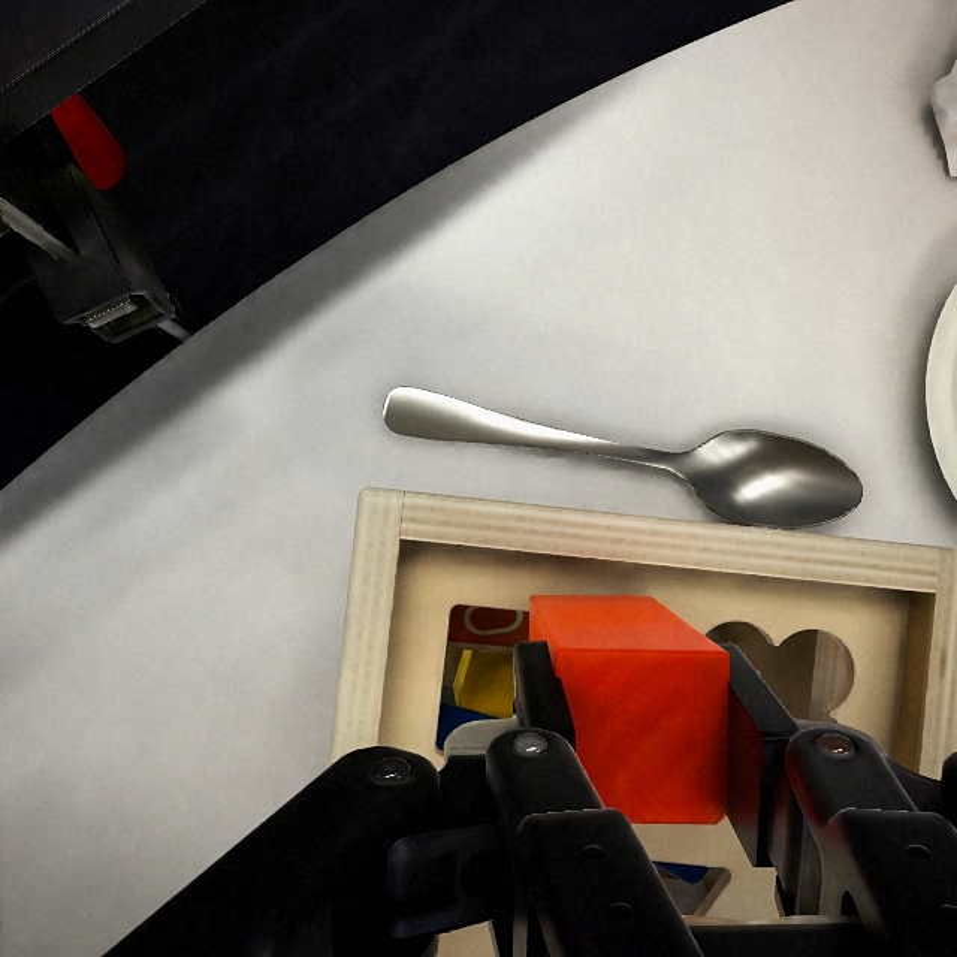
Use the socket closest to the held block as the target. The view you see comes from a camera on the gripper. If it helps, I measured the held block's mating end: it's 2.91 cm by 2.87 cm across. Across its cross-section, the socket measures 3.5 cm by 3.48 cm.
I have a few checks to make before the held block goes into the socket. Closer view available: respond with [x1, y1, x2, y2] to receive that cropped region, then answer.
[370, 360, 890, 880]
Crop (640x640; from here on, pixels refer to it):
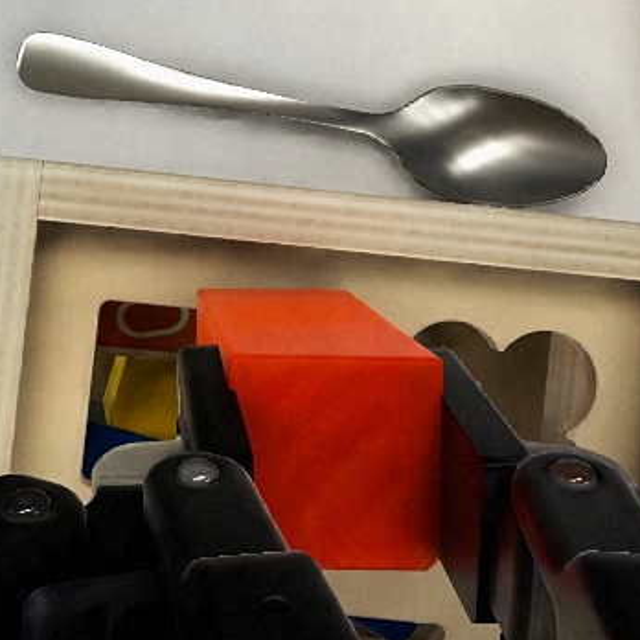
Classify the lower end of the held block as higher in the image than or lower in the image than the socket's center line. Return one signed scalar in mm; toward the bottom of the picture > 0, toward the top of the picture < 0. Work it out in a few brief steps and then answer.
Leading end at (272, 364), socket at (182, 401)
Gap along the axis ≈ 1.3 mm
Pushed straight in, it lands at (271, 363)
Its miss has a component of 36.4 px toward the top of the picture
Scale that way ≈ 5.34 px/mm
Offset = 36.4 / 5.34 = 6.8 mm
Final answer: -6.8
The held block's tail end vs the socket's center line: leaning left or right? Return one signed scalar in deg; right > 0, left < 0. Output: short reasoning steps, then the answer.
Leading end at (272, 364)
50 mm back along its center line: (320, 441)
If it were straight, that would be at (339, 428)
The difference has a component of 18.6 px left
At about 6.94 px/mm, that's 18.6 / 6.94 = 2.7 mm
Its tail end leans asin(2.7 / 50) = 3° that way, so its leading end points right
Final answer: -3
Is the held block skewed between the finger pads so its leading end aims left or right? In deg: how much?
0°
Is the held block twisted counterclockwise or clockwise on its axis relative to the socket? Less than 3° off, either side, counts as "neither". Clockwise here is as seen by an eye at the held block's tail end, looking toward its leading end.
Counterclockwise
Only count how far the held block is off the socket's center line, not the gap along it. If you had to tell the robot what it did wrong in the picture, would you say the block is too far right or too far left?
I'd say it's too far right.
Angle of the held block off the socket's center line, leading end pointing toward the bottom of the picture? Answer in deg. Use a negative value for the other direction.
-2
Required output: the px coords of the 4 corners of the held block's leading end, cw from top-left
(196, 287), (349, 287), (348, 441), (195, 441)
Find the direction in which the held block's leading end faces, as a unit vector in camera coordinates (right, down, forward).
[-0.01, -0.02, 1.00]
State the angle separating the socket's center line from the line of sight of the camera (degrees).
13°
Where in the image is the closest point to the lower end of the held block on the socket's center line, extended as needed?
(182, 402)
